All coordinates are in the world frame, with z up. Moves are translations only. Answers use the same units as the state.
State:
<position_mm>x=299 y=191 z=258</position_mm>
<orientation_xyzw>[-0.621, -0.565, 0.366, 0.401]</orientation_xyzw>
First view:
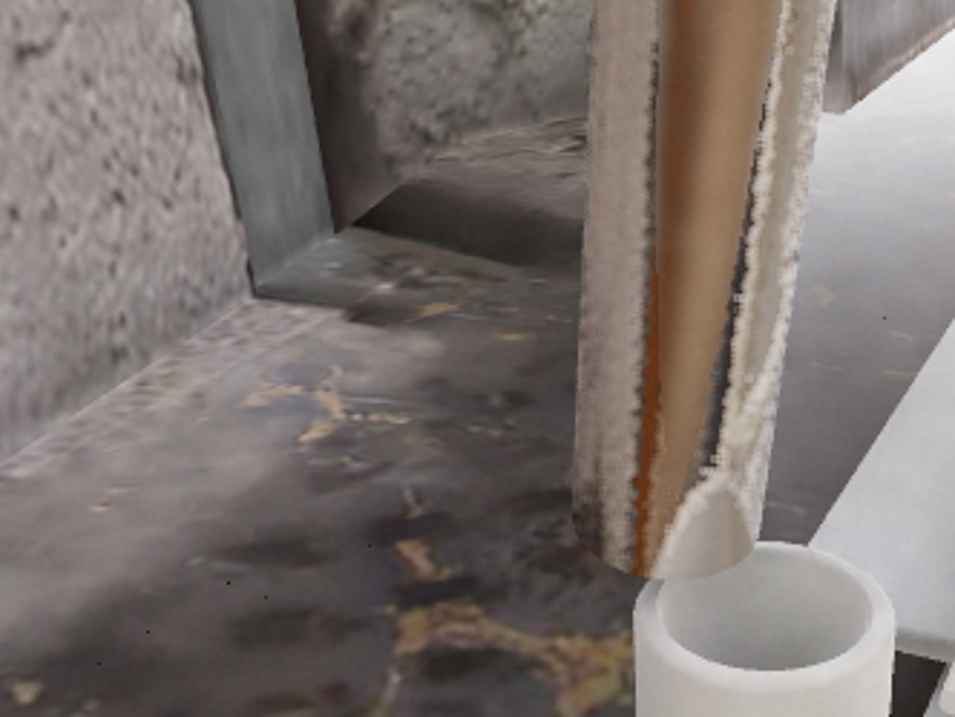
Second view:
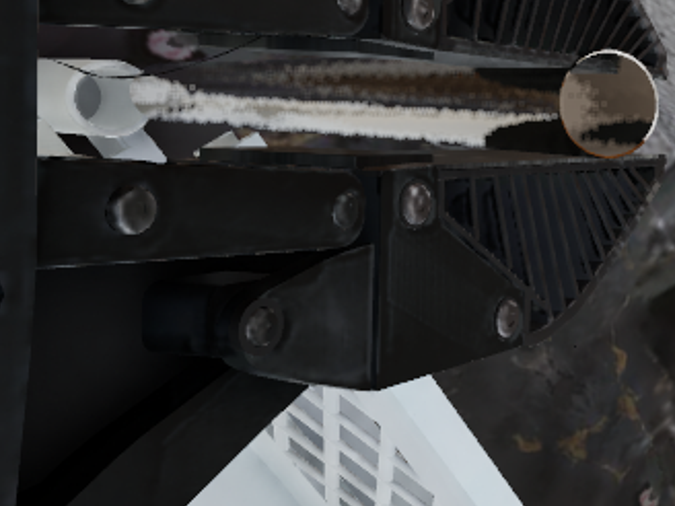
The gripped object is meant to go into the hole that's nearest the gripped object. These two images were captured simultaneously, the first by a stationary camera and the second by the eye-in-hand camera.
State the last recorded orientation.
[-0.621, -0.565, 0.366, 0.401]
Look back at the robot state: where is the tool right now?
x=299 y=191 z=258
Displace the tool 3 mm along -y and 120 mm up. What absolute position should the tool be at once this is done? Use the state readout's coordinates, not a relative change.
x=299 y=188 z=378
